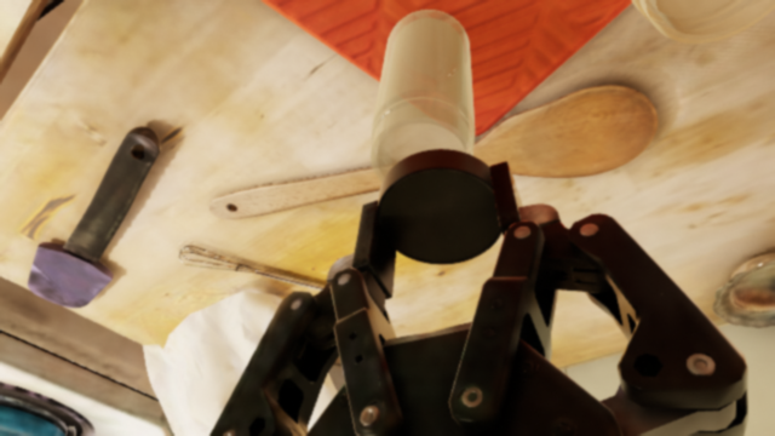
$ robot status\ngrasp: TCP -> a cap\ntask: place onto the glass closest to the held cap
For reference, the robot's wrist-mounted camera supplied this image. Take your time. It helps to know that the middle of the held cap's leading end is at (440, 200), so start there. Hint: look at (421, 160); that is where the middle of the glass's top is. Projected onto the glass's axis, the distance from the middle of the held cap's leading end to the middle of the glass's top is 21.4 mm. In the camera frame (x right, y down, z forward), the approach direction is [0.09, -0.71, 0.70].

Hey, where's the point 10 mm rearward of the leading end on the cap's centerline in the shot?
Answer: (440, 216)
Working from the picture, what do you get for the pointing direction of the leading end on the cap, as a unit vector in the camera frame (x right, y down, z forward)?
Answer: [0.09, -0.66, 0.75]
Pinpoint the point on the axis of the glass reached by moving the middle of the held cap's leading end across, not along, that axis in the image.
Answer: (419, 194)
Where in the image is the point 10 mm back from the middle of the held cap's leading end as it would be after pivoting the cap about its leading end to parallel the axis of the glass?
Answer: (440, 218)
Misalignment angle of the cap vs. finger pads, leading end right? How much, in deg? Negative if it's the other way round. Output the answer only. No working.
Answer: 1
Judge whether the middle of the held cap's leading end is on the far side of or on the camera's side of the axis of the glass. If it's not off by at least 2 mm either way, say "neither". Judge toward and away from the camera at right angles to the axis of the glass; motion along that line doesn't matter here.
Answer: far side
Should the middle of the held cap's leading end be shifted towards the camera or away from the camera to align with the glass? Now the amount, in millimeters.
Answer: towards, 3.4 mm
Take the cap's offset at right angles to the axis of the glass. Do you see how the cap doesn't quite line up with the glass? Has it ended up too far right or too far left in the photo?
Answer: It's ended up too far right.
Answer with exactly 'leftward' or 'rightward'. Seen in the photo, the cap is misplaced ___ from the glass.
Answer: rightward
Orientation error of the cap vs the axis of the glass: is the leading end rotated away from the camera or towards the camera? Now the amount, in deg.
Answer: away, 4°
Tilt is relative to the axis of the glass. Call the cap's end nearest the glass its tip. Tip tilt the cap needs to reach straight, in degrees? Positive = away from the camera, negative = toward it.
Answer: -4°
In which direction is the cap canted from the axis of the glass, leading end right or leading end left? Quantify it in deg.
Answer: 0°
